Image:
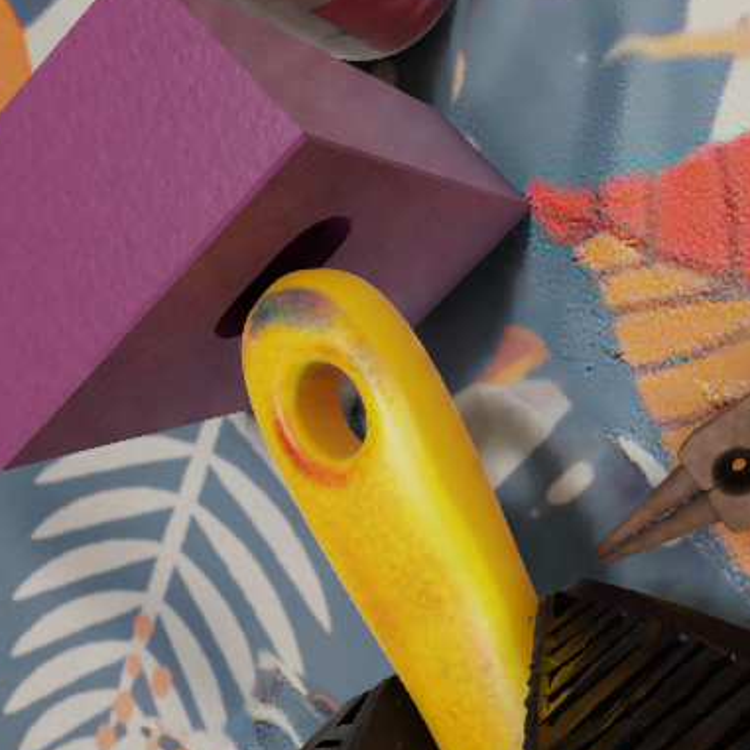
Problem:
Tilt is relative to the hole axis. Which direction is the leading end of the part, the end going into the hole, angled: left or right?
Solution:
right
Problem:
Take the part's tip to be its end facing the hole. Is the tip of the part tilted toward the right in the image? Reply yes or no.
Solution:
yes
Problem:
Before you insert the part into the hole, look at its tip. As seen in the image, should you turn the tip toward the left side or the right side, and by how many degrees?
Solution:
The left side, 15 degrees
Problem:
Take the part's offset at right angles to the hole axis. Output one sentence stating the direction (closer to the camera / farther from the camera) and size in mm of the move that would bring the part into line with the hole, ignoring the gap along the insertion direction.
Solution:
Move it 10.2 mm farther from the camera.
